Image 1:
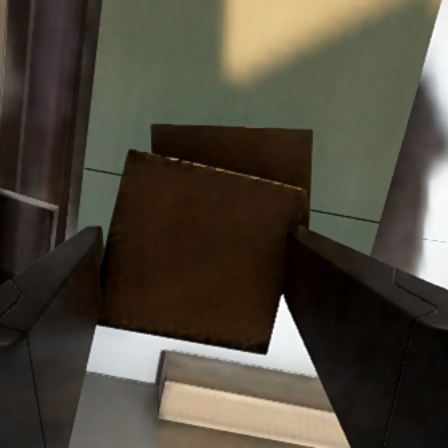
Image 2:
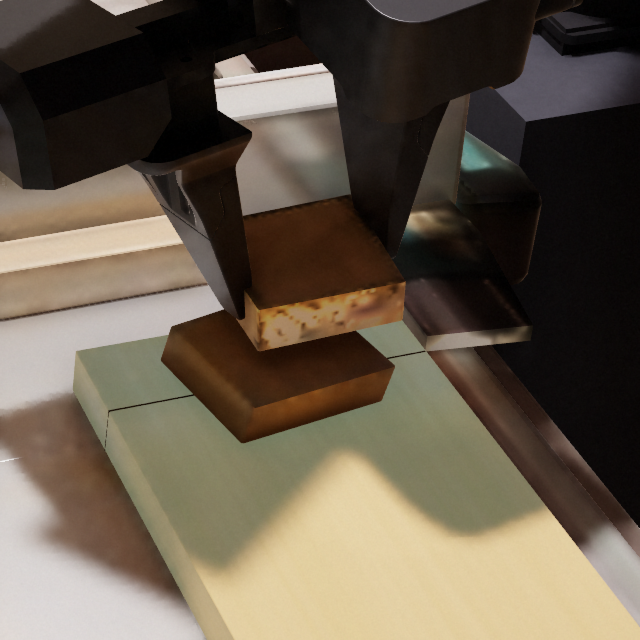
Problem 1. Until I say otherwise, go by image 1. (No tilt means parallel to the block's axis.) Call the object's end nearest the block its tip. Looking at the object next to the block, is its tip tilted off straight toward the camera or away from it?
Its tip is tilted off toward the camera.
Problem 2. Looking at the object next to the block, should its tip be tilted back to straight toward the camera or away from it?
Its tip should be tilted back away from the camera.
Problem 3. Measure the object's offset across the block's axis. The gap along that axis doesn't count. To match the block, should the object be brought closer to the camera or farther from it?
Closer
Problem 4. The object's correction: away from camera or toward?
Toward the camera.
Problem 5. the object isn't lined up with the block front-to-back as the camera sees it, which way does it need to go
forward, toward the camera
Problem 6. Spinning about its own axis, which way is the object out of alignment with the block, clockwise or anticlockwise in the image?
It's out clockwise.
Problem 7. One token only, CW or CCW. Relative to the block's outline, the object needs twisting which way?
CCW
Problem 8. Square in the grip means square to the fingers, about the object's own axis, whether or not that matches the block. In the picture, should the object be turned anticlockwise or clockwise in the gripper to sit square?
anticlockwise
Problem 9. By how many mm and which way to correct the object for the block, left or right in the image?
14.1 mm right
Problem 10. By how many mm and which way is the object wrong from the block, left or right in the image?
14.1 mm left
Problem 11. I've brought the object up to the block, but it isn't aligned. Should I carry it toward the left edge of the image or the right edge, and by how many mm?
The right edge, 14.1 mm
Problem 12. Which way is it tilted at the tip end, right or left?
left
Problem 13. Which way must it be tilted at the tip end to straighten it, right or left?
right
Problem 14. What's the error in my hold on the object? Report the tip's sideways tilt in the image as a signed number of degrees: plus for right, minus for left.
-4°
